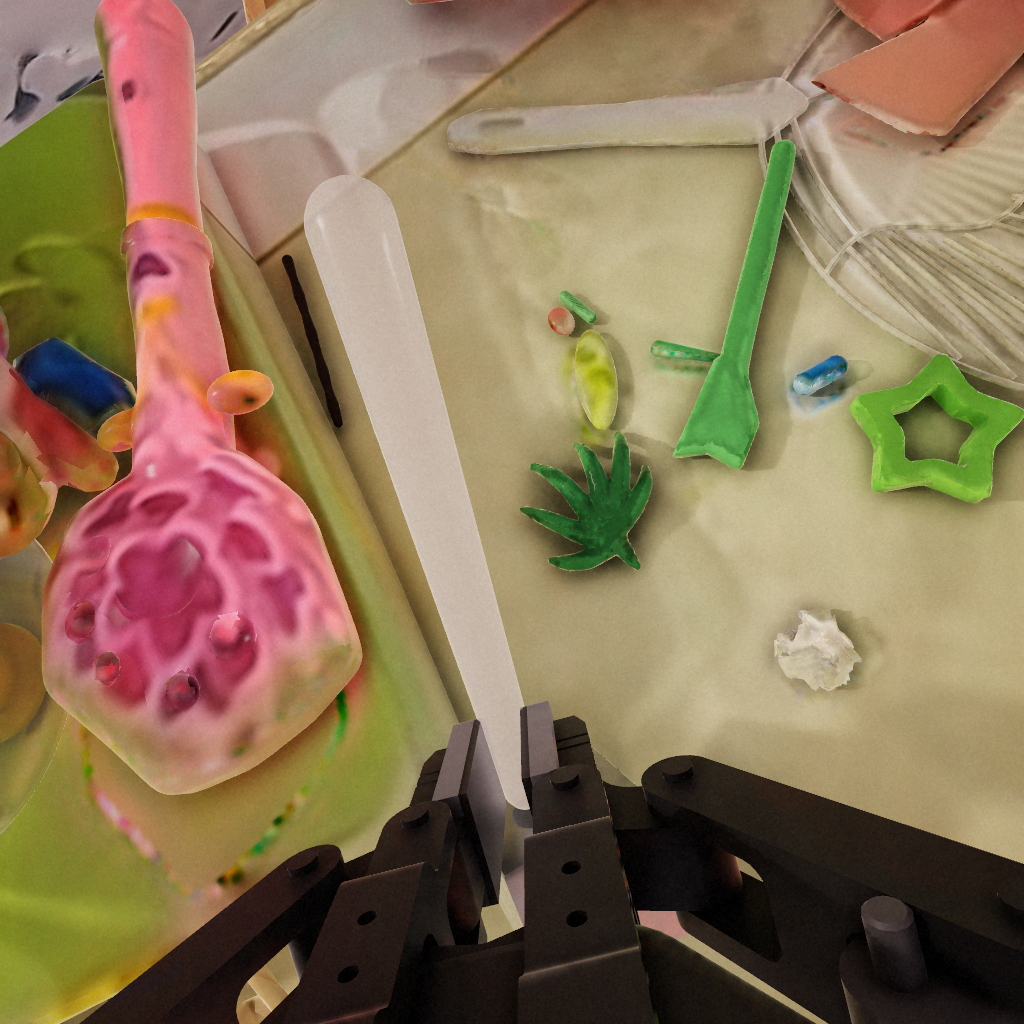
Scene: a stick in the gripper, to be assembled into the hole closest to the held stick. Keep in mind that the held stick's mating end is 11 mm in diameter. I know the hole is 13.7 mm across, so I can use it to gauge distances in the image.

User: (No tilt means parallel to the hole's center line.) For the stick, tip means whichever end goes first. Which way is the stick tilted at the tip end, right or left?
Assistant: Left

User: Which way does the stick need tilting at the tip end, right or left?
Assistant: Right

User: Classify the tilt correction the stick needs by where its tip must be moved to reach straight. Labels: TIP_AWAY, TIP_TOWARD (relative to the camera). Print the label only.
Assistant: TIP_AWAY

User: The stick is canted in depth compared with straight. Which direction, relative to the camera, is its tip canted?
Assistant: Toward the camera

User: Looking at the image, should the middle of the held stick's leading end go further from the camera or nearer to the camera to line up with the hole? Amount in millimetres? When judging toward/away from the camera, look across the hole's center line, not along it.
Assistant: 0 mm
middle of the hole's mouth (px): (539, 807)
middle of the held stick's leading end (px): (529, 804)
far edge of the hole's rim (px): (532, 792)
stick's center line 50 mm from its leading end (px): (469, 609)
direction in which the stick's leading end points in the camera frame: [0.28, 0.95, 0.15]
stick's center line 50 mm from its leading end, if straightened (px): (457, 616)
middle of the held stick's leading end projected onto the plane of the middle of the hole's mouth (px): (532, 811)
